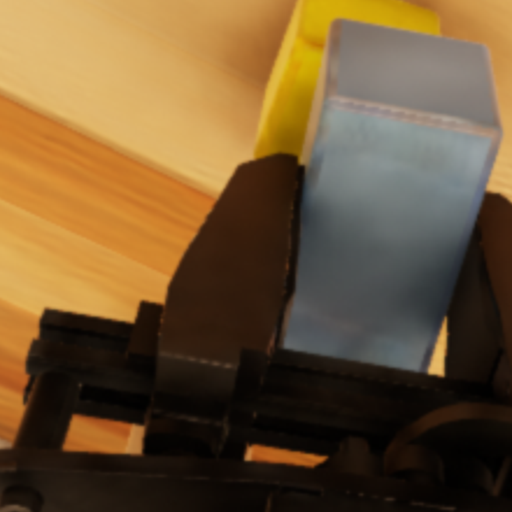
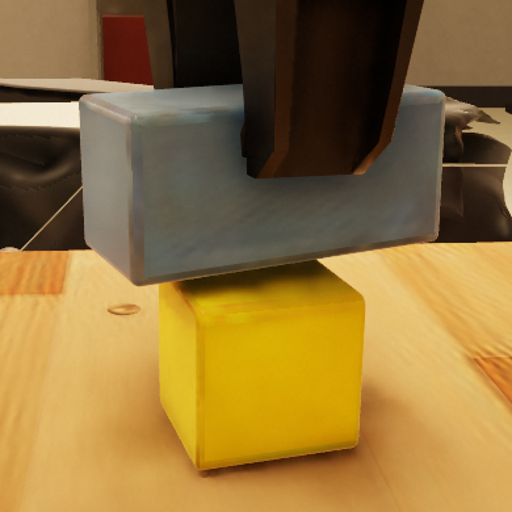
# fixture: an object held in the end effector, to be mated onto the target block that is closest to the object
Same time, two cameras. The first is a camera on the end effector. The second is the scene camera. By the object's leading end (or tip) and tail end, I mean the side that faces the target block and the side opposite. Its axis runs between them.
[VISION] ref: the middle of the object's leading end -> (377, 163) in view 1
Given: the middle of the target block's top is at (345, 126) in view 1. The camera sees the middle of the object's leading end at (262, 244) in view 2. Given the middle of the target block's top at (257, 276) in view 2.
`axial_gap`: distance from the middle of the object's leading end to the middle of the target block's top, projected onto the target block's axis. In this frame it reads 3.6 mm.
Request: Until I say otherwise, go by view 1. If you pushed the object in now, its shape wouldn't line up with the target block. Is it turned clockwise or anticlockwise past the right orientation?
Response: It's turned anticlockwise past it.
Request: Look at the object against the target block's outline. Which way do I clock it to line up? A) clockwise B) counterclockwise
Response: A
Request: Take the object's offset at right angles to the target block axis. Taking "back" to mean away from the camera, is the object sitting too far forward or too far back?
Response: too far back
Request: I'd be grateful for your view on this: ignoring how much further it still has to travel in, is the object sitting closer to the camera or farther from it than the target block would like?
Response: farther
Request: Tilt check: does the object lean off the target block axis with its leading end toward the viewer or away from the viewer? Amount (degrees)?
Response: away, 1°
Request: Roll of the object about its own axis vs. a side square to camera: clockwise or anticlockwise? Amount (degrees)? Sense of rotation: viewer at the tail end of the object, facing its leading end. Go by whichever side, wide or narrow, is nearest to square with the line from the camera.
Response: clockwise, 12°
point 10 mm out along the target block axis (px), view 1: (343, 157)
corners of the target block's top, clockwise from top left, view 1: (297, 39), (445, 86), (389, 207), (250, 164)
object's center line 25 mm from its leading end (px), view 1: (376, 247)
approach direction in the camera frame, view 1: [0.07, -0.49, 0.87]
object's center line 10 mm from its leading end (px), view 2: (262, 192)
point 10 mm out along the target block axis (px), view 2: (258, 223)
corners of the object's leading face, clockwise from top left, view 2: (82, 245), (358, 208), (442, 242), (134, 291)
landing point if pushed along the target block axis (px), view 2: (262, 262)
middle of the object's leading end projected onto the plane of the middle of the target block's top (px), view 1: (377, 152)
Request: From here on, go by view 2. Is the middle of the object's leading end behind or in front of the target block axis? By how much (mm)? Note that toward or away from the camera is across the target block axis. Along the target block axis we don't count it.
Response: behind, 8.5 mm
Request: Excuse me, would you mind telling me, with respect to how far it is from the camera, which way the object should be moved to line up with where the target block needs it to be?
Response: Nearer the camera
